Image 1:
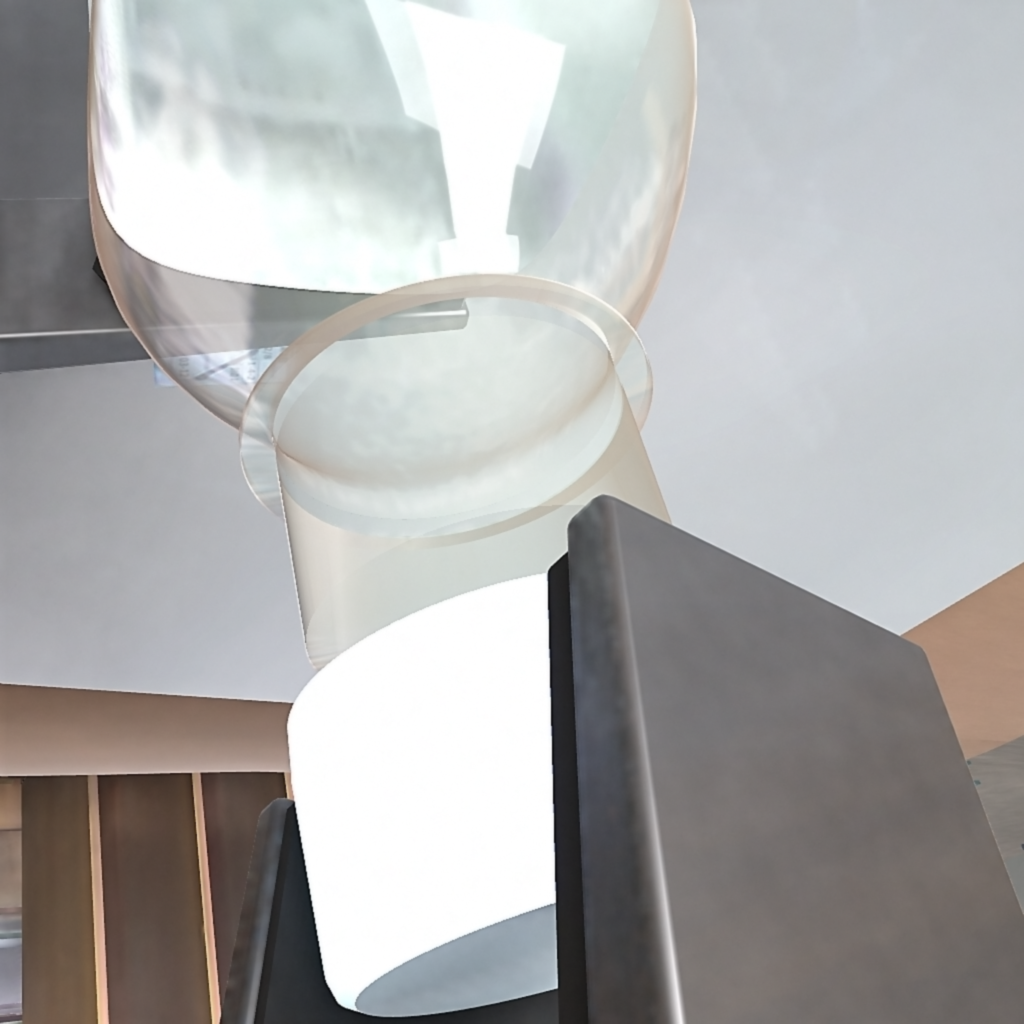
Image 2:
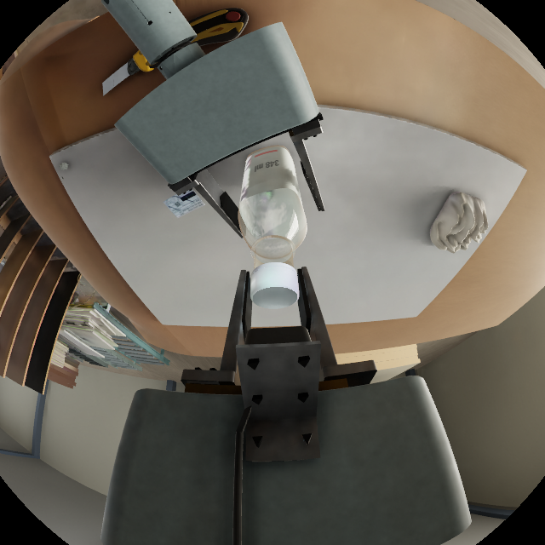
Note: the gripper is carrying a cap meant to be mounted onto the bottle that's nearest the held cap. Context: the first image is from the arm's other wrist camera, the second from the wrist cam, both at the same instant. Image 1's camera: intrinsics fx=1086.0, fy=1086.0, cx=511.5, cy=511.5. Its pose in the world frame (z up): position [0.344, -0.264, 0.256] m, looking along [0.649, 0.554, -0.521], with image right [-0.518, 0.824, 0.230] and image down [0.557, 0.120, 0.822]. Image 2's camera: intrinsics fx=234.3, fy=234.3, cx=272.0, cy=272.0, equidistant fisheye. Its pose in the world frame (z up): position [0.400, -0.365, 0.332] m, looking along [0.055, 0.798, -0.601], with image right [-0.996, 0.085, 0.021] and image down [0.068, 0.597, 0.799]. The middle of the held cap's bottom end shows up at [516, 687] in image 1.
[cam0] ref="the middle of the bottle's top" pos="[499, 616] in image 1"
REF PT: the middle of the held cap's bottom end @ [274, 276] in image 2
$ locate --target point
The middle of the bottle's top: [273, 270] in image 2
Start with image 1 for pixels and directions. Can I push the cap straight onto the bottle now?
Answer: Yes. It's lined up and straight, so slide it straight on.
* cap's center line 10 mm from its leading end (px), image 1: [549, 804]
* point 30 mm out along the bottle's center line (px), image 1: [594, 986]
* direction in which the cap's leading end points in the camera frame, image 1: [-0.25, -0.82, 0.51]
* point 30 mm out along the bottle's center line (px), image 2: [274, 301]
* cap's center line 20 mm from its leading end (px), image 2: [275, 298]
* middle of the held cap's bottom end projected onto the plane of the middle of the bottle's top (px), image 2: [273, 269]
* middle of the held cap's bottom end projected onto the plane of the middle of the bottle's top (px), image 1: [498, 616]
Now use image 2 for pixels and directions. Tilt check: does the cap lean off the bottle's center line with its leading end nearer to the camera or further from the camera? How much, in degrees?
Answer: nearer, 1 degree
